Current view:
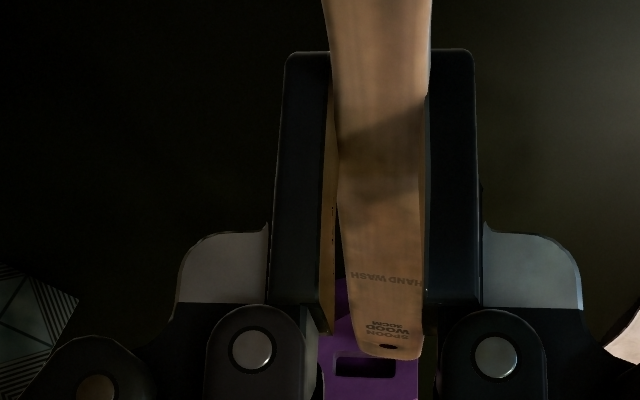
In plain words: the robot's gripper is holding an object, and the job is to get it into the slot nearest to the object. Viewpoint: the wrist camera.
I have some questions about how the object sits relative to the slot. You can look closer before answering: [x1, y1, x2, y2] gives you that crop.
[250, 180, 470, 400]
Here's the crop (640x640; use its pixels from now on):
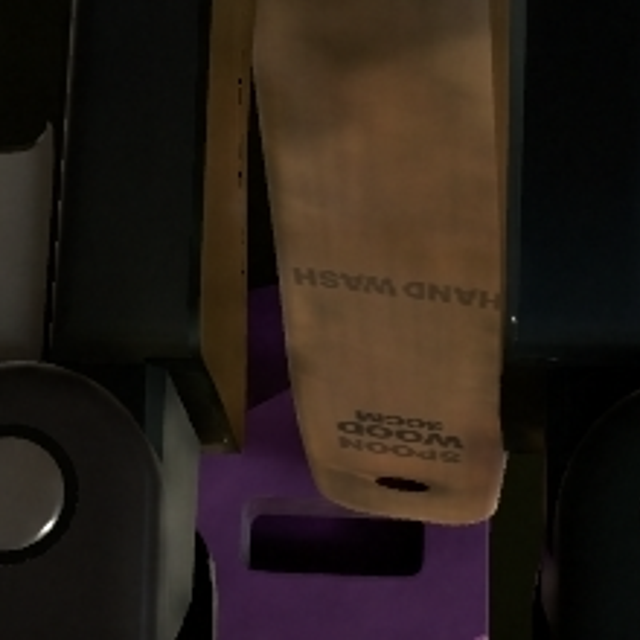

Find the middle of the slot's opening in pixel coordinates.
(331, 536)

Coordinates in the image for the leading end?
(408, 490)

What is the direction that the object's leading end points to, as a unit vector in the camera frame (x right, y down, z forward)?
[0.10, 0.39, 0.91]

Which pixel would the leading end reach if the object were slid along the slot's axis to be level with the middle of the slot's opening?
(411, 513)

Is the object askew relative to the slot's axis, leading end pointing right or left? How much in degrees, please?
1° left

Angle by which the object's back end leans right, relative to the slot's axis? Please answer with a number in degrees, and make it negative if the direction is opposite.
1

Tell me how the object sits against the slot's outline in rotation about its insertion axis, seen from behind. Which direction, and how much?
Clockwise, 6 degrees

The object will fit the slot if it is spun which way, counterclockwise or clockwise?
counterclockwise

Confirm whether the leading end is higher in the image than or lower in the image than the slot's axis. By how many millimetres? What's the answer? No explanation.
2.6 mm higher

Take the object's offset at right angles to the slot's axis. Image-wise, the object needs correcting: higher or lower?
Lower

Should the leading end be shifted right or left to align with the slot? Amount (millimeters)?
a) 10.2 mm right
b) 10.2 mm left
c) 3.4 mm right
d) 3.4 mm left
b
